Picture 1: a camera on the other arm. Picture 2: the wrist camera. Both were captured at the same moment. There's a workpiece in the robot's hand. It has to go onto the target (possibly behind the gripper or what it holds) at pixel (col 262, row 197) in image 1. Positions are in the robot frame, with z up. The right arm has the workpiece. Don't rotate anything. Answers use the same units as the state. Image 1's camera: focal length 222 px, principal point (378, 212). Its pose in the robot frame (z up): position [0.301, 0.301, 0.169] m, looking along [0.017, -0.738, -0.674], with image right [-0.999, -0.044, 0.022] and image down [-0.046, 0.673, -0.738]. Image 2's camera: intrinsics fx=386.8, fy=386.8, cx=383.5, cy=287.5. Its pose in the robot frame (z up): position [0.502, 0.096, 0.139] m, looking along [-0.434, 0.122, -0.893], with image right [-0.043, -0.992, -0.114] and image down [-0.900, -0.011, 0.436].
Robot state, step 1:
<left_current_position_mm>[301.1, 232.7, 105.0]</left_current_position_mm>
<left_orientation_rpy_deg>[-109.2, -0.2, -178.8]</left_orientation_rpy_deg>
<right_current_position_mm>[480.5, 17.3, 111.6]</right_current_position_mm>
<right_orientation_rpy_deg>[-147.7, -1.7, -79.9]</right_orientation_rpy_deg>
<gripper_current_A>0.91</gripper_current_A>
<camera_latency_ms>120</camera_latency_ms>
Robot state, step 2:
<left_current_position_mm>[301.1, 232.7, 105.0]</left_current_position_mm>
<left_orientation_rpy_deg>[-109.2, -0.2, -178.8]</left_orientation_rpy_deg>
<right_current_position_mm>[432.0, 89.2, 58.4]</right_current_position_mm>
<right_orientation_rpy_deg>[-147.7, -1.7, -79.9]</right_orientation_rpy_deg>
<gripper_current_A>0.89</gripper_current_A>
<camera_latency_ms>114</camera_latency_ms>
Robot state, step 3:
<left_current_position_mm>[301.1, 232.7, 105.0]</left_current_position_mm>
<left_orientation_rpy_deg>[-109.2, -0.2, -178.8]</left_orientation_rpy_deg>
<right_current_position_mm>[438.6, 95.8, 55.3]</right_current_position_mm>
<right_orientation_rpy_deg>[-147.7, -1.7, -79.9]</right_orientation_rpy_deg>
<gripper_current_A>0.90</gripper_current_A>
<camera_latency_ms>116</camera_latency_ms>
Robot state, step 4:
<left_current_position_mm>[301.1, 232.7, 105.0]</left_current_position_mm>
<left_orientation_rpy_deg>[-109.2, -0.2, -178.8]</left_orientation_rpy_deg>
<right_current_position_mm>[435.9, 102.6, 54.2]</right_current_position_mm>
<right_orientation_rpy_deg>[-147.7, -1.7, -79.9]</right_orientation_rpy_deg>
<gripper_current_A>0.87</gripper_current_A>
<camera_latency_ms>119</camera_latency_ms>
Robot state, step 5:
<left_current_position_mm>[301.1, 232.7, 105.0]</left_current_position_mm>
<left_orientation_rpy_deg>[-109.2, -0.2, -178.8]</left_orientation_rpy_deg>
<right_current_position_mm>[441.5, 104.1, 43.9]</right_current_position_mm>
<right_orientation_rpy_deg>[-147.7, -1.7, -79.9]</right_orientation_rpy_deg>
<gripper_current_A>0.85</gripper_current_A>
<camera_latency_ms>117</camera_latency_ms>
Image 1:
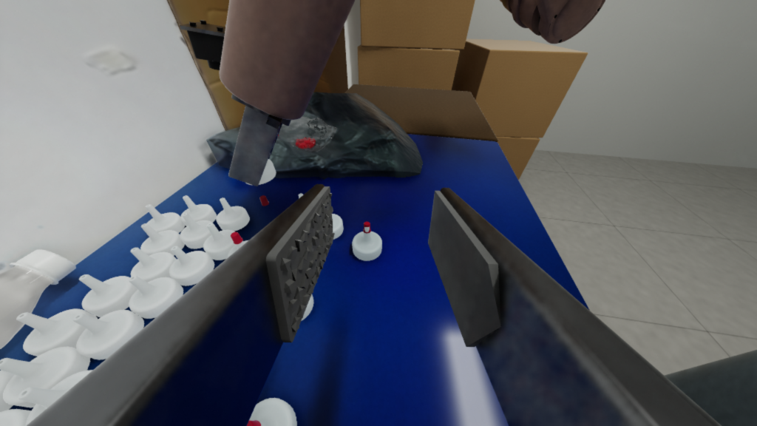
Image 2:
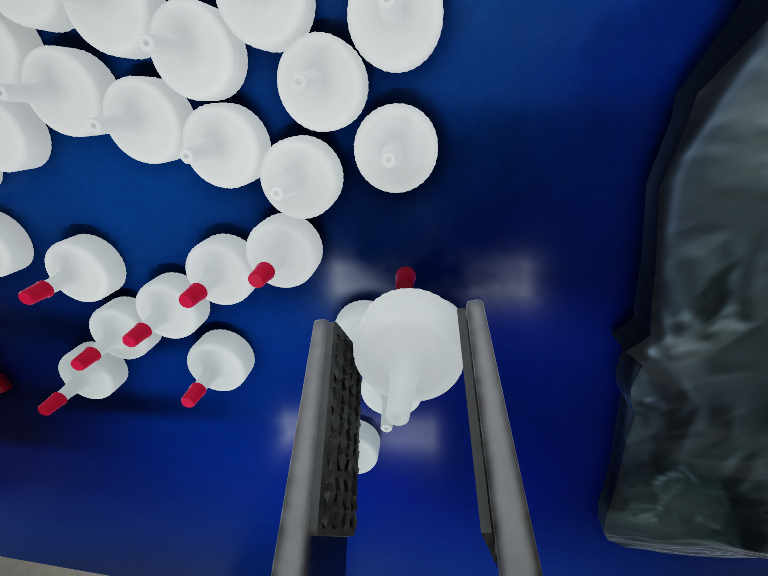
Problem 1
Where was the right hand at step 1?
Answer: [480.5, 17.3, 111.6]
